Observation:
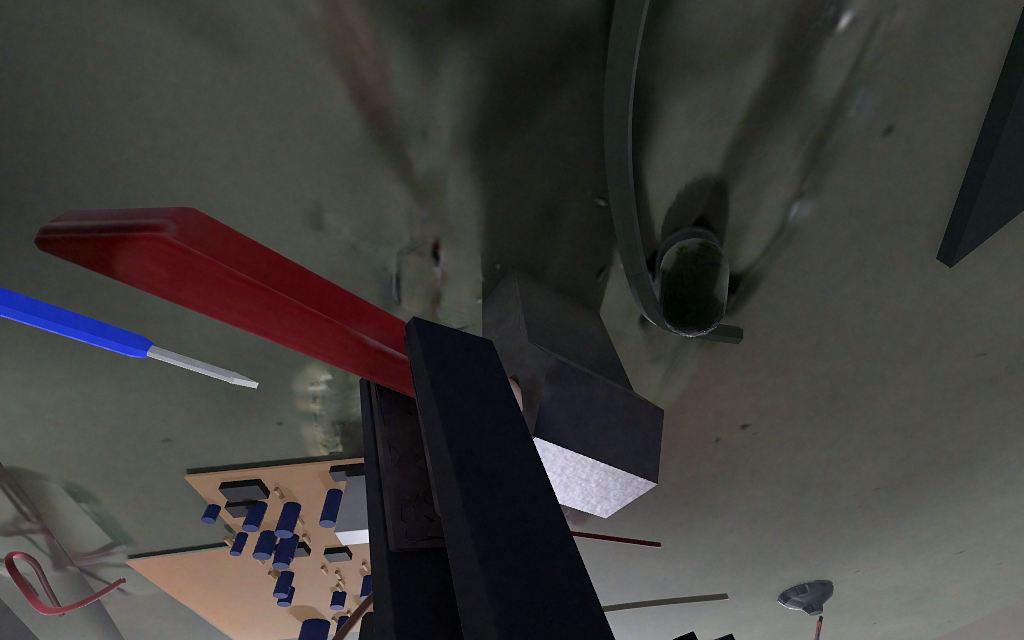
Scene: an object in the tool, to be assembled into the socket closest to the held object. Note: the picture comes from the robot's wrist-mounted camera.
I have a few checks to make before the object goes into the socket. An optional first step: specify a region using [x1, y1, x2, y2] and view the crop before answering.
[340, 250, 630, 540]
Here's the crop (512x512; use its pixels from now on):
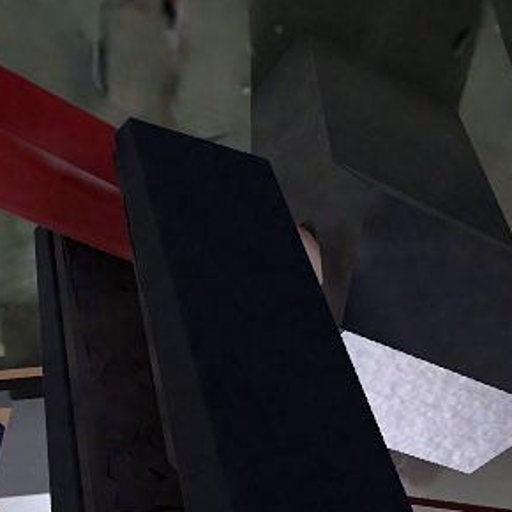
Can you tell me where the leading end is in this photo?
[311, 277]
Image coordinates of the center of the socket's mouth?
[290, 268]
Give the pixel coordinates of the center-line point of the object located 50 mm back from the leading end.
[27, 151]
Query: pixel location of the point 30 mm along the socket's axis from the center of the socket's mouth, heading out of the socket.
[137, 206]
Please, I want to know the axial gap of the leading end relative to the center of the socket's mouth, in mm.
0 mm
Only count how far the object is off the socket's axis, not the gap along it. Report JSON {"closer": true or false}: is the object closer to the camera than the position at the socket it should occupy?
{"closer": true}
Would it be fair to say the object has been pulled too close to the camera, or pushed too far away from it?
pulled
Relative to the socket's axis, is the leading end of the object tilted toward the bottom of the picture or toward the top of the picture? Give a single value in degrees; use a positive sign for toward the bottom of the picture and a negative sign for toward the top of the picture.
1
